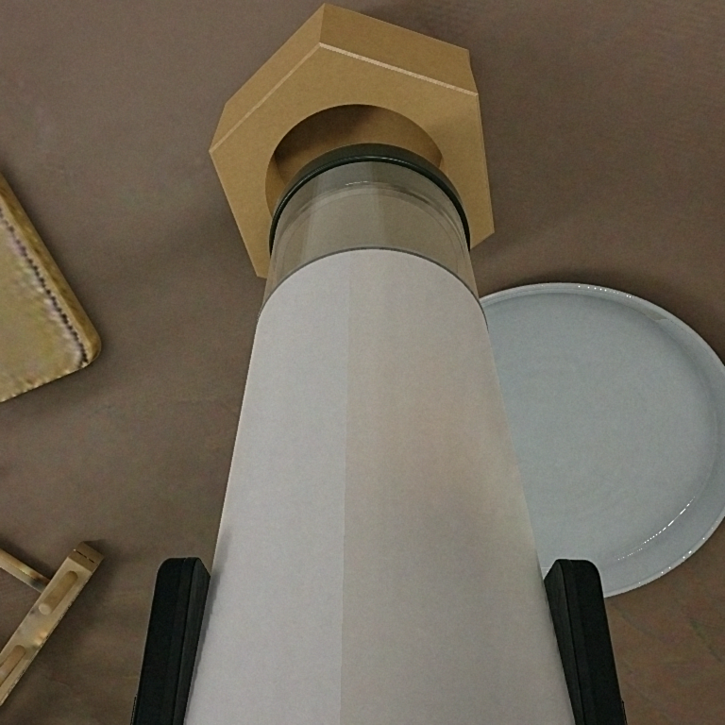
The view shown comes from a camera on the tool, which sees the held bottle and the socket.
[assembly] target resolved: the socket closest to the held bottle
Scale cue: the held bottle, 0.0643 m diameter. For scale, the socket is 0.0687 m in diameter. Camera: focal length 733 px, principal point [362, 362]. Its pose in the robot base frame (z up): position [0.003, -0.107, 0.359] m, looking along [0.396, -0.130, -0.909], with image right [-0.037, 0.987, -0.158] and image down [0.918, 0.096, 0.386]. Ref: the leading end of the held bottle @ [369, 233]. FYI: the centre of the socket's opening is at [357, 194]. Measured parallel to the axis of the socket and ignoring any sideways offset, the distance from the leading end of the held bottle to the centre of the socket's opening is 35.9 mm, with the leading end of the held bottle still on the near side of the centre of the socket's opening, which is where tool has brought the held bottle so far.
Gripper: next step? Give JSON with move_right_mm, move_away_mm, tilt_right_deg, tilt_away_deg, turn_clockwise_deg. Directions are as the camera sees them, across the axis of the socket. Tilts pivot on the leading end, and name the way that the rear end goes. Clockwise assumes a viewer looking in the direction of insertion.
{"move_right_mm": -4.3, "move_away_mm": 5.4, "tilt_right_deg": 0, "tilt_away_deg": 3, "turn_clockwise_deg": 0}

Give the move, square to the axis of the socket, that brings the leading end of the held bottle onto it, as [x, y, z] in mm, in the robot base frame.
[5.3, -4.4, -1.1]

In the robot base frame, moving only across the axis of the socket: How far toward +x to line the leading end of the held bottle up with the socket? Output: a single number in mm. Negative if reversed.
+5.3

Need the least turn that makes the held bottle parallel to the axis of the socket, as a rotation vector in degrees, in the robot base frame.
[0, 3, -1]
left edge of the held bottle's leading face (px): [273, 232]
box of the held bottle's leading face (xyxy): [273, 140, 464, 311]
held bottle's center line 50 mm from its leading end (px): [370, 321]
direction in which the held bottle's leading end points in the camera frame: [0.00, -0.63, 0.78]
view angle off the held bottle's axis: 29 deg
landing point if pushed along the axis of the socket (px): [369, 180]
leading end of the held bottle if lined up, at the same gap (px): [356, 246]
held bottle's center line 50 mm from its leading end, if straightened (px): [369, 328]
